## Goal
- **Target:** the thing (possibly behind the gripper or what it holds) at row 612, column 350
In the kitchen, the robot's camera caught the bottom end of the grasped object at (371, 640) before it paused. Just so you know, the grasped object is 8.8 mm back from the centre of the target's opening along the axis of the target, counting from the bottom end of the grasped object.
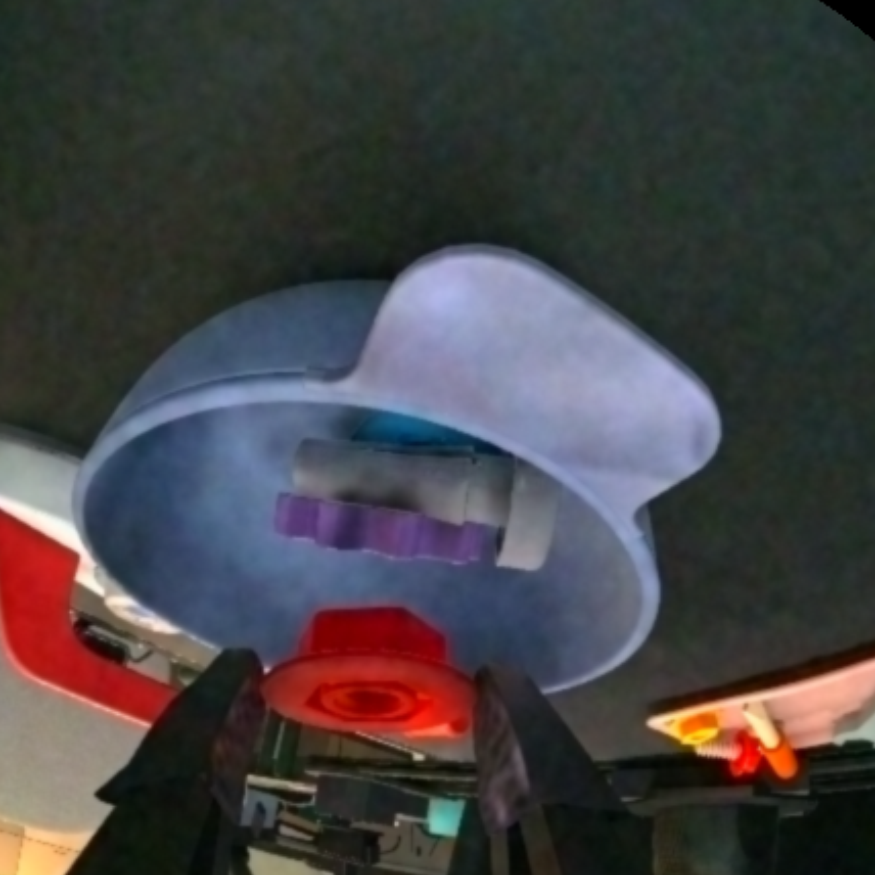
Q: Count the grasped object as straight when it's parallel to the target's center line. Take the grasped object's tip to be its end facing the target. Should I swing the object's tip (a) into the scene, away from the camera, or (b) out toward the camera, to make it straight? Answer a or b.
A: b
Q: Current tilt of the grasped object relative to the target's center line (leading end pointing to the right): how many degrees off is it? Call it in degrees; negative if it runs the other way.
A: -8
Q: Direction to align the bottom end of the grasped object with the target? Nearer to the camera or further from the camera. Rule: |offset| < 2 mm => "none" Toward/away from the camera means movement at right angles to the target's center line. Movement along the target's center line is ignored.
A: further
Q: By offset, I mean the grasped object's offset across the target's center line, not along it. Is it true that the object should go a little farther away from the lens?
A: Yes
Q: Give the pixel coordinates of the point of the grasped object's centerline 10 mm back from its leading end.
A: (369, 692)
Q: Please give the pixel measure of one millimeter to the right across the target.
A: 4.9
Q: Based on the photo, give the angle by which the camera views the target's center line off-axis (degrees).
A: 67
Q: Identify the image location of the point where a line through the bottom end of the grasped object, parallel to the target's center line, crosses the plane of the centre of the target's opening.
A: (379, 596)
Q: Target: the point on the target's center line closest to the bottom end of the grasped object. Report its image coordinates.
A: (341, 652)
